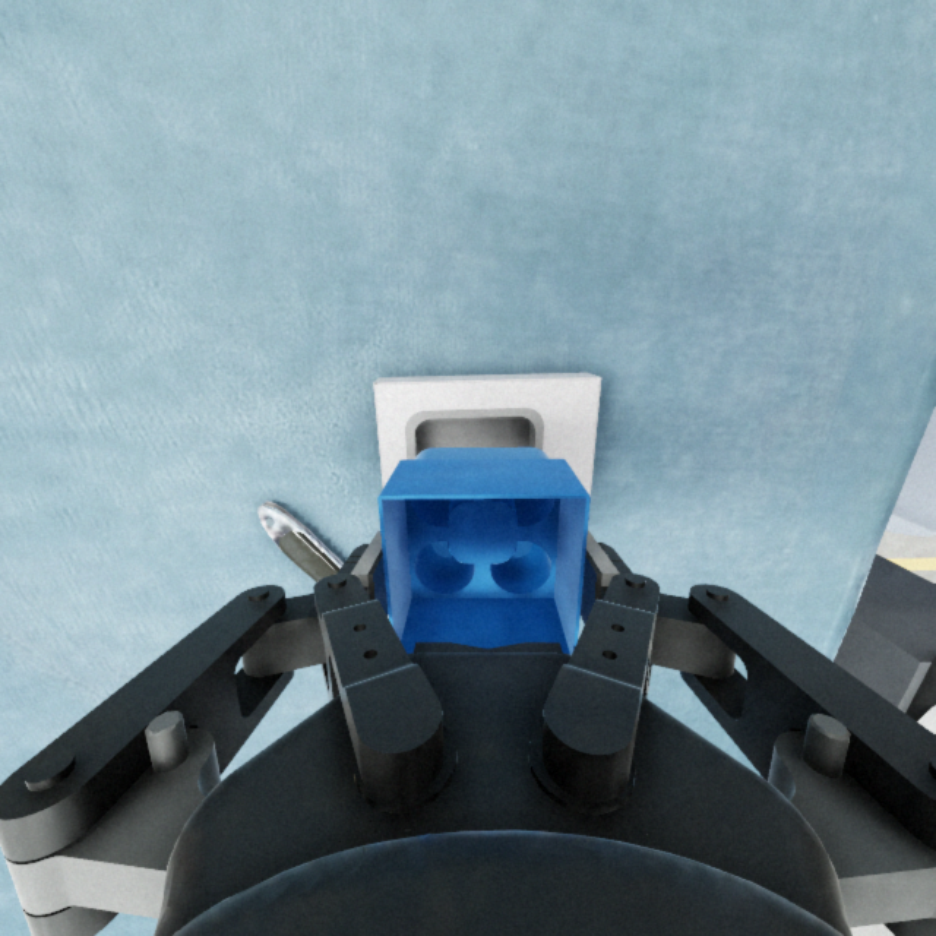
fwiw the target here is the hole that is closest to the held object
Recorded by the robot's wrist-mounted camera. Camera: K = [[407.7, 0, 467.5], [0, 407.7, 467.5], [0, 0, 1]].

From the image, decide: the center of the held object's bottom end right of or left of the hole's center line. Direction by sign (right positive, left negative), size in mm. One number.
-1.5

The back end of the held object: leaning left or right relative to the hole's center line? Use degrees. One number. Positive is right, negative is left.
-5

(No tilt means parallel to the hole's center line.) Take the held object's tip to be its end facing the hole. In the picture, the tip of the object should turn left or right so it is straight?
left

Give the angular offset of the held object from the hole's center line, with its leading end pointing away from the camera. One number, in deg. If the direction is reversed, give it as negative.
2

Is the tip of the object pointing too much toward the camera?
No

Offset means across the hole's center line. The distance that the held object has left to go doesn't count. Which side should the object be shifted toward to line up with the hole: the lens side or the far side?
the lens side

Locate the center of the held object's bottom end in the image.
[481, 510]

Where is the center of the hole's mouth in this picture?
[475, 475]

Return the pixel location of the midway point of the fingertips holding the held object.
[482, 555]

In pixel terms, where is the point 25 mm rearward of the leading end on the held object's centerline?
[482, 537]

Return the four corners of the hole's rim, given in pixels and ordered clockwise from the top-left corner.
[413, 419], [536, 415], [531, 525], [419, 531]

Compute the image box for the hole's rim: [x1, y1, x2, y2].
[413, 415, 536, 531]

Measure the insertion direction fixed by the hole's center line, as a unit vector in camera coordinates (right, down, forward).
[-0.08, -0.33, 0.94]

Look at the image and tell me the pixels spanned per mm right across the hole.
1.9

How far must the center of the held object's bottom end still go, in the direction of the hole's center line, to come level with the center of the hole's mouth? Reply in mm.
30.8 mm

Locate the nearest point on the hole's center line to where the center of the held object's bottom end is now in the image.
[482, 499]

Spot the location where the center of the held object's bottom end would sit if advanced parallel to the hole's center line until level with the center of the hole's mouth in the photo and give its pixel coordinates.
[475, 485]

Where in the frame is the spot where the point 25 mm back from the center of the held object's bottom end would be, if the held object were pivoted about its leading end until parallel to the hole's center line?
[488, 538]

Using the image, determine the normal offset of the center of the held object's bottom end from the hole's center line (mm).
5.3
